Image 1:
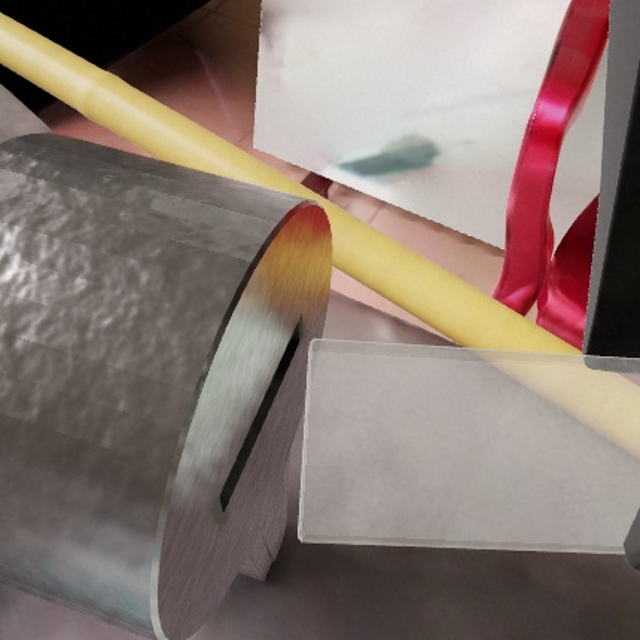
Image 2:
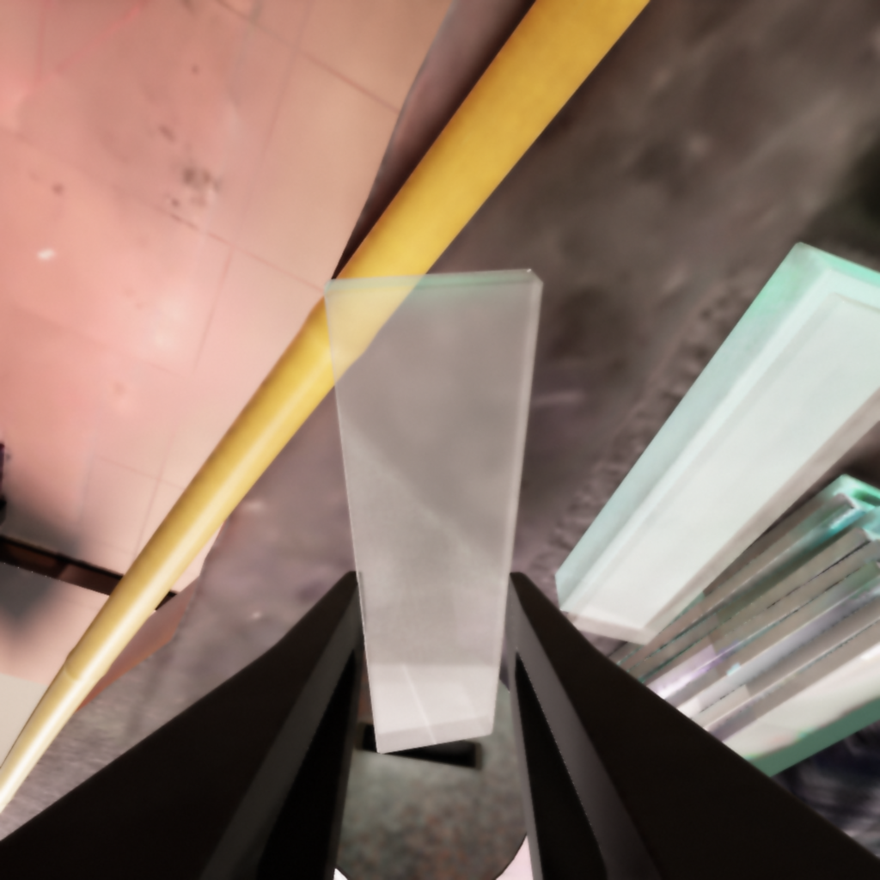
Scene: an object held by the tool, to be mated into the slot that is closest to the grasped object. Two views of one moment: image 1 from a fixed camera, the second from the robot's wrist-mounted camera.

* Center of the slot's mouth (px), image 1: [263, 411]
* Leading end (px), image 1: [304, 435]
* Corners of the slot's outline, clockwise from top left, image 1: [298, 321], [299, 342], [223, 514], [219, 496]
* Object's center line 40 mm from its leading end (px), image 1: [565, 448]
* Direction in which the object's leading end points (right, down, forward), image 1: [-0.99, -0.08, -0.09]
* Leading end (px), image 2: [434, 735]
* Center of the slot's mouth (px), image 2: [420, 746]
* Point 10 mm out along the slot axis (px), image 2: [431, 730]
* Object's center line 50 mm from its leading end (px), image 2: [434, 606]
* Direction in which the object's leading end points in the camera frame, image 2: [-0.01, 0.82, 0.58]
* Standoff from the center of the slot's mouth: 7.1 mm
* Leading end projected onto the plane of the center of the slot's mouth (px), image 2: [426, 746]
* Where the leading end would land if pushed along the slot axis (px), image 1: [259, 421]
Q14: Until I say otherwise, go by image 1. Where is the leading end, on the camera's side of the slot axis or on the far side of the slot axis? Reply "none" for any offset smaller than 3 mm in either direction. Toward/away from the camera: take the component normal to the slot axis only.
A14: none
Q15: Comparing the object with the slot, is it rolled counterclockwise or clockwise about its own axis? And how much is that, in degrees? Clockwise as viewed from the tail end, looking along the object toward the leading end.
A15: Counterclockwise, 11°
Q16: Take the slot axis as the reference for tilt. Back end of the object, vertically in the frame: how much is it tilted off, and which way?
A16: 14°, up
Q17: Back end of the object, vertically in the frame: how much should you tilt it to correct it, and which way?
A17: 14°, down
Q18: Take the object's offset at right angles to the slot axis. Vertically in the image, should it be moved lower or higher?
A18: Higher
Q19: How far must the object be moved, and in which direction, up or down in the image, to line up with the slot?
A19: 1.5 mm up
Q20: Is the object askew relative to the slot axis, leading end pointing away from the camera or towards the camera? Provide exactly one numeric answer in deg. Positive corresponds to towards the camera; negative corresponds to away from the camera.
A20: 12
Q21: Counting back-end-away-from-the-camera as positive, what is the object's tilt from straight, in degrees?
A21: 12 degrees
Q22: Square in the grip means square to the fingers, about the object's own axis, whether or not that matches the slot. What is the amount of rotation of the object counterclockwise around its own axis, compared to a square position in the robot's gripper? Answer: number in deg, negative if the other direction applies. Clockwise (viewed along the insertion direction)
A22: 10
